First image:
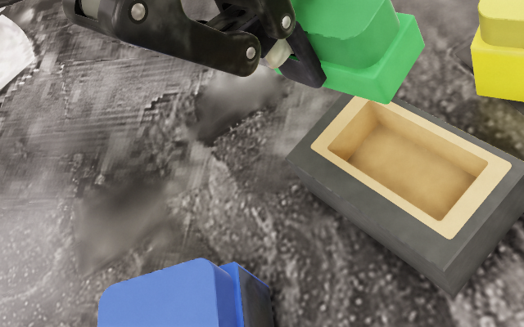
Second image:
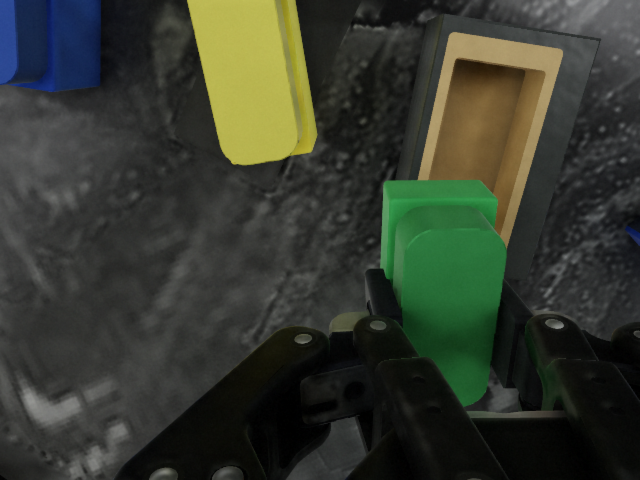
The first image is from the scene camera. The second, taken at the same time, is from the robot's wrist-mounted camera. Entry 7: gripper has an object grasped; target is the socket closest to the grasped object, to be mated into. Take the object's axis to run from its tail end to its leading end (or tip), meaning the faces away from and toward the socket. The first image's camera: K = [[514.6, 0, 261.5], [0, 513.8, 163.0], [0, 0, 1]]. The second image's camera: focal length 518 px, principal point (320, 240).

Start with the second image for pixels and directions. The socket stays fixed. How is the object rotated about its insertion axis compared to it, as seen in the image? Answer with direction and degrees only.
counterclockwise 9 degrees

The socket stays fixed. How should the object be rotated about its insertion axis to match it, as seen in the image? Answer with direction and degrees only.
clockwise 9 degrees

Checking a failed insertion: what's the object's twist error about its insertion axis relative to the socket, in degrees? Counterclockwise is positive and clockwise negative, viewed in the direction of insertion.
9°

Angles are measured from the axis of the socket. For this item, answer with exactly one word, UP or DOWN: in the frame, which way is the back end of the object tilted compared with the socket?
DOWN

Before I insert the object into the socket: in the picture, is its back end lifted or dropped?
Dropped

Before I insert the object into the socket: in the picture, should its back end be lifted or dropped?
Lifted

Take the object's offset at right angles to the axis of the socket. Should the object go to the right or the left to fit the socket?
It should go to the right.

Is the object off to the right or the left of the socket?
It's off to the left.

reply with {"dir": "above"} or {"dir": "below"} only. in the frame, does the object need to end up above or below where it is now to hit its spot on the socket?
{"dir": "above"}

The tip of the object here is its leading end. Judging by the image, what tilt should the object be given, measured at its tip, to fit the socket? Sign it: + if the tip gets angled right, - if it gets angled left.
2°
